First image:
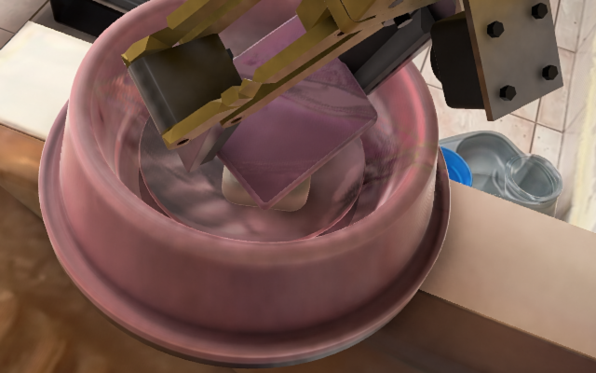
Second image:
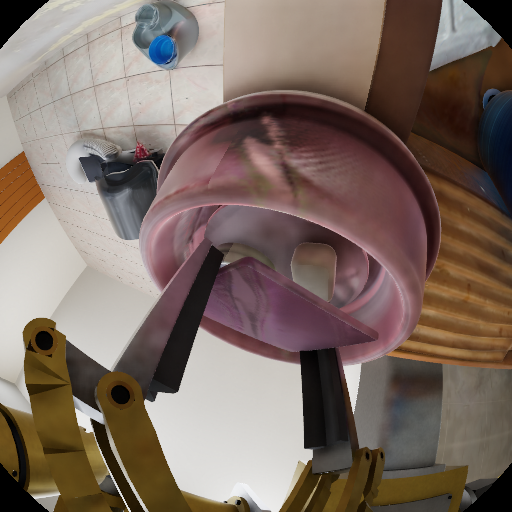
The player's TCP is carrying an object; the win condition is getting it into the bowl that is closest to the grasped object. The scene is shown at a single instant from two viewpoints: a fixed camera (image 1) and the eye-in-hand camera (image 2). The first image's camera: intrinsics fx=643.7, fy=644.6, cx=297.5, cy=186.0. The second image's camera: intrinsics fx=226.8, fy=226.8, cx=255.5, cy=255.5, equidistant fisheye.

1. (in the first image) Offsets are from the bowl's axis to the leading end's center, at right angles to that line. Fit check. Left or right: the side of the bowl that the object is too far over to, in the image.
Right
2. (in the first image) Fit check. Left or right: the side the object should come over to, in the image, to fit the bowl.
Left
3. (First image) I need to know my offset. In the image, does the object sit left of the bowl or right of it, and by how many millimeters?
Right of it, 11.8 mm
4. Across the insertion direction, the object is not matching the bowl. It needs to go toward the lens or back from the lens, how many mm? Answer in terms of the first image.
Back from the lens, 5.7 mm.
